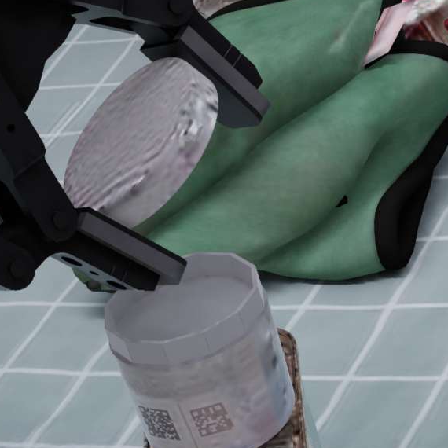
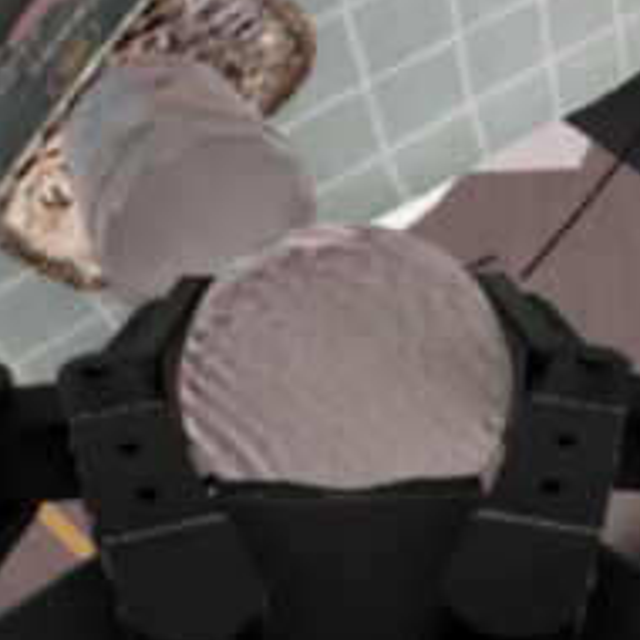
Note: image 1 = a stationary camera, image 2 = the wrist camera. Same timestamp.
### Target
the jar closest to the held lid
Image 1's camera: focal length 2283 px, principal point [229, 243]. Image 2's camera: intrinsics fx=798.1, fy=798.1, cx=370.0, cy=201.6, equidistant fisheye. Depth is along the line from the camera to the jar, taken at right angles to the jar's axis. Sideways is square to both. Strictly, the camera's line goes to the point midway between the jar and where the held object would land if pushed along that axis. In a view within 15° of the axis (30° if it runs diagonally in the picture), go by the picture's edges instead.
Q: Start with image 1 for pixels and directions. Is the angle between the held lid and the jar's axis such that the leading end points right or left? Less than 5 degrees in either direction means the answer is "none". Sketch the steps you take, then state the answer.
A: Leading end at [152, 154]
10 mm back along its center line: [127, 135]
If it were straight, that would be at [142, 125]
The difference has a component of 17.6 px left
At about 3.47 px/mm, that's 17.6 / 3.47 = 5.1 mm
Its rear end leans asin(5.1 / 10) = 31° that way, so its leading end points right
Answer: right
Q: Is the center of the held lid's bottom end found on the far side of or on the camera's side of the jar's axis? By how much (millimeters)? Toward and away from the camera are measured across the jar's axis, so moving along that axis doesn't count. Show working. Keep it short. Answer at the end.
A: Image 1: leading end at [152, 154], jar at [180, 296]
Image 2: leading end at [344, 369], jar at [213, 237]
Let g be the gap along the axis, d the offset away from image 1's camera, and s the offset to the right in image 1
s ≈ 5.8 mm
In image 1 it looks 41.6 mm out along the axis: 0.87 g + 0.5 d = 41.6
In image 2 it looks 6.9 mm across the axis (right is positive): 0.85 d + 0.52 s = 6.9
Solving: g = 45.2 mm, d = 4.6 mm
Answer: far side, 4.6 mm
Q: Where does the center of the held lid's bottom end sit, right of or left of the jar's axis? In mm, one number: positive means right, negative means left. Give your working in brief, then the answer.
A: Leading end at [152, 154], jar at [180, 296]
Gap along the axis ≈ 45.4 mm
Pushed straight on, it lands at [196, 283]
Its miss has a component of 19.4 px right
Scale that way ≈ 3.34 px/mm
Offset = 19.4 / 3.34 = 5.8 mm
Answer: 5.8
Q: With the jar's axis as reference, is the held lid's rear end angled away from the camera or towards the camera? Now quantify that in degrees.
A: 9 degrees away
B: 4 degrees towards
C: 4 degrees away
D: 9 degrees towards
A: B
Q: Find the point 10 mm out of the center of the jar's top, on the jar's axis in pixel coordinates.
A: [170, 268]
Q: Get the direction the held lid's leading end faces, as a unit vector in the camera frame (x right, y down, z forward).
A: [0.70, 0.52, 0.48]
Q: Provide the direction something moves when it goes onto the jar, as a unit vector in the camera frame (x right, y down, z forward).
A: [0.27, 0.83, 0.49]
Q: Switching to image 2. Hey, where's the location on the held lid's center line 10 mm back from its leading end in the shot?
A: [345, 401]
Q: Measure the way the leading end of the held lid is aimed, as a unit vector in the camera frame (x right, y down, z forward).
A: [-0.04, -0.33, 0.94]
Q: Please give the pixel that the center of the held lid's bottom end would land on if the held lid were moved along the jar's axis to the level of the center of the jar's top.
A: [245, 228]
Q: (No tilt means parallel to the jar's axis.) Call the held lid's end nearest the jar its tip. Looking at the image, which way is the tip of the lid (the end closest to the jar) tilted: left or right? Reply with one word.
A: right
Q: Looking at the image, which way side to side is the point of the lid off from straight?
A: Right
